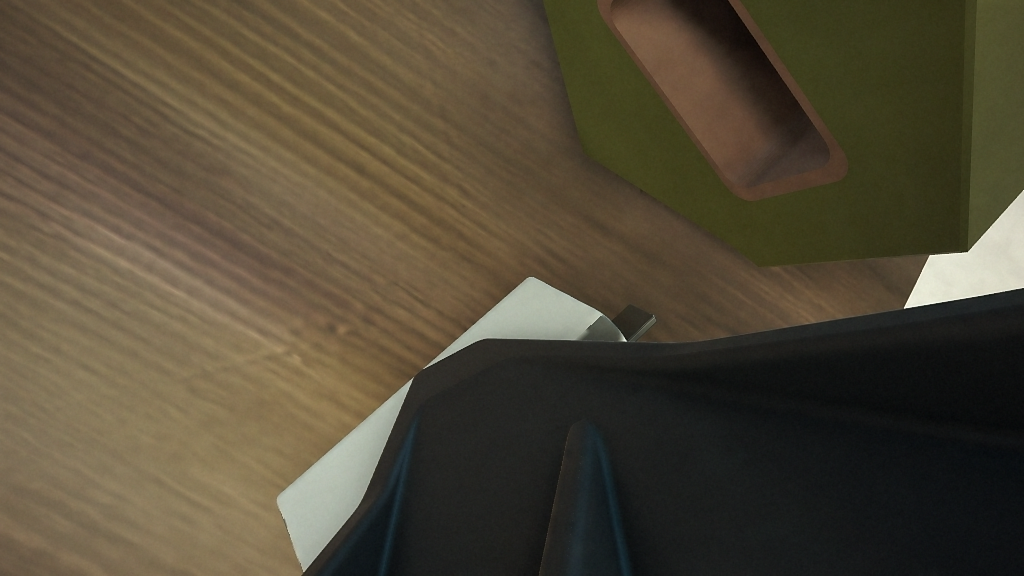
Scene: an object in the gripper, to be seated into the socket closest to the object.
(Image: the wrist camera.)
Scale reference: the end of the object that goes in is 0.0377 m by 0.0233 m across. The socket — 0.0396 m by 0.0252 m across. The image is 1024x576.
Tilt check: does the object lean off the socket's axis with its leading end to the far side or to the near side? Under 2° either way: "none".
none
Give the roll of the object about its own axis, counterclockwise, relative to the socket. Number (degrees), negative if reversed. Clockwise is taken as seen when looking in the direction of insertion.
-22
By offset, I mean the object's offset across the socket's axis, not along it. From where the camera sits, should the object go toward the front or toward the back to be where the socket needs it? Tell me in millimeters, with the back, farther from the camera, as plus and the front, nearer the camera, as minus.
-8 mm
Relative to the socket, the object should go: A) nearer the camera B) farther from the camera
A
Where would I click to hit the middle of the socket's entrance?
[711, 80]
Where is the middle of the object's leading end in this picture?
[659, 339]
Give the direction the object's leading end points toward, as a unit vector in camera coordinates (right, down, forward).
[0.74, -0.65, 0.20]
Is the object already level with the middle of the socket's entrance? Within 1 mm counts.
No
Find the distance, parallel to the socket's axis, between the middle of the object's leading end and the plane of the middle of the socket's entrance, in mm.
33 mm
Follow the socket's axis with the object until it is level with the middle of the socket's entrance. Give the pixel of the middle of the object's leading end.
[796, 205]
